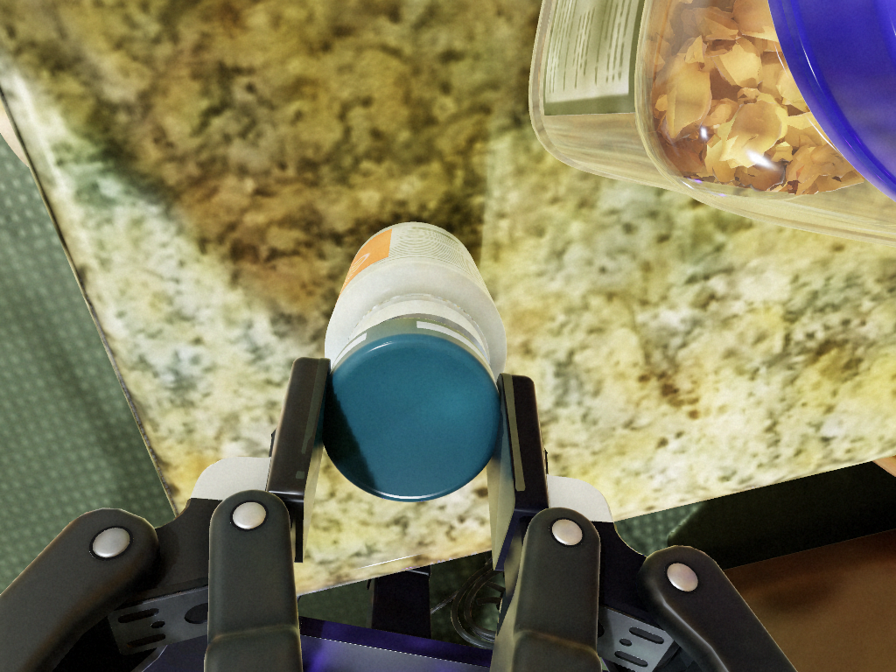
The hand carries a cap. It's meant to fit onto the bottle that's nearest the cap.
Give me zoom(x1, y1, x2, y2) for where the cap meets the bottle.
zoom(250, 230, 520, 500)
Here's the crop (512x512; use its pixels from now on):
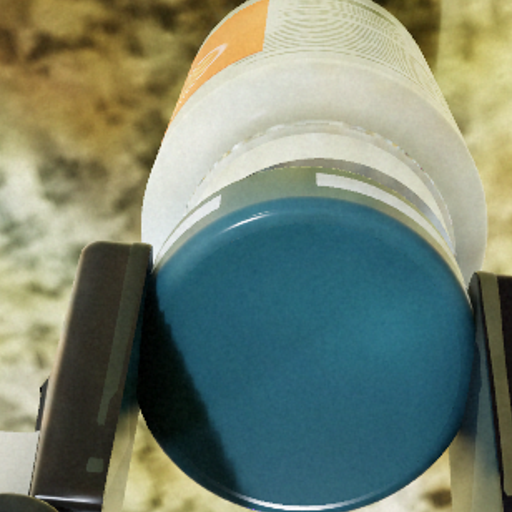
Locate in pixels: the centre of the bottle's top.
[318, 295]
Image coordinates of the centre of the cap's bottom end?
[305, 319]
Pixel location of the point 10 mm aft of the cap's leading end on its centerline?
[306, 354]
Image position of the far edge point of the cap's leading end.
[310, 462]
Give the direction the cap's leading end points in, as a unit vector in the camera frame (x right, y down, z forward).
[-0.06, -0.31, 0.95]
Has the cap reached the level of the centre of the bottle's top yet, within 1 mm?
No
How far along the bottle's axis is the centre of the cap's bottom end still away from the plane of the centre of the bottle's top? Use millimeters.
8.7 mm
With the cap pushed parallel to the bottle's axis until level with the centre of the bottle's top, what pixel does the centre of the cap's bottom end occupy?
[305, 292]
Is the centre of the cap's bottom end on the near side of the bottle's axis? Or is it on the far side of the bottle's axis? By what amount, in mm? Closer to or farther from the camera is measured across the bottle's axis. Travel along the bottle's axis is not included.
0.5 mm to the near side
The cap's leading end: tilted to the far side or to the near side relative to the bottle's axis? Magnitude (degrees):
0°
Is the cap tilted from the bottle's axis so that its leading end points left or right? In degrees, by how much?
0°
